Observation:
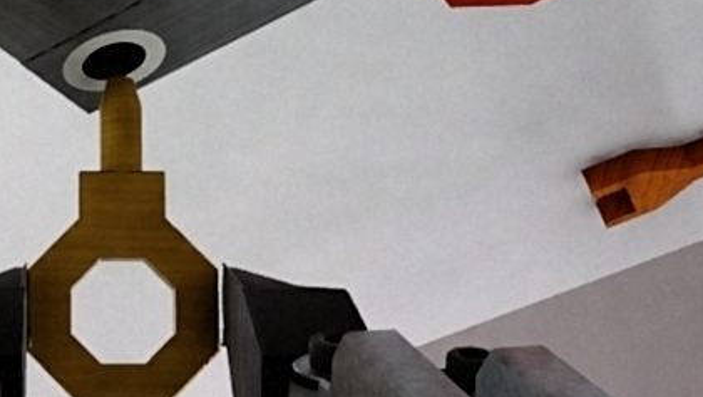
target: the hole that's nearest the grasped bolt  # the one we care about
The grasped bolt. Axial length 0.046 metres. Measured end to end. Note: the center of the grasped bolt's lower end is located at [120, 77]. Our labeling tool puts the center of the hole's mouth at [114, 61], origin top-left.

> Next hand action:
Swing the grasped bolt's rear end 15° to the right and 19° toward the viewer, pivoting on its leading end. Then guide it straight in.

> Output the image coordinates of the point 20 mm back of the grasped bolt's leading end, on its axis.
[121, 219]

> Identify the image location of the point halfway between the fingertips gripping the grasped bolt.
[120, 277]

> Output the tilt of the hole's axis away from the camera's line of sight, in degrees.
58°

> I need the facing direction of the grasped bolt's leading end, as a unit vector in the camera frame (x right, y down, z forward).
[0.00, -0.97, 0.22]

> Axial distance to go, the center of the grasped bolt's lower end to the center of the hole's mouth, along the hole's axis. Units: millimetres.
3.0 mm

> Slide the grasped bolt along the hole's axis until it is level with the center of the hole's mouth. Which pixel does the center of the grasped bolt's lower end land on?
[115, 60]
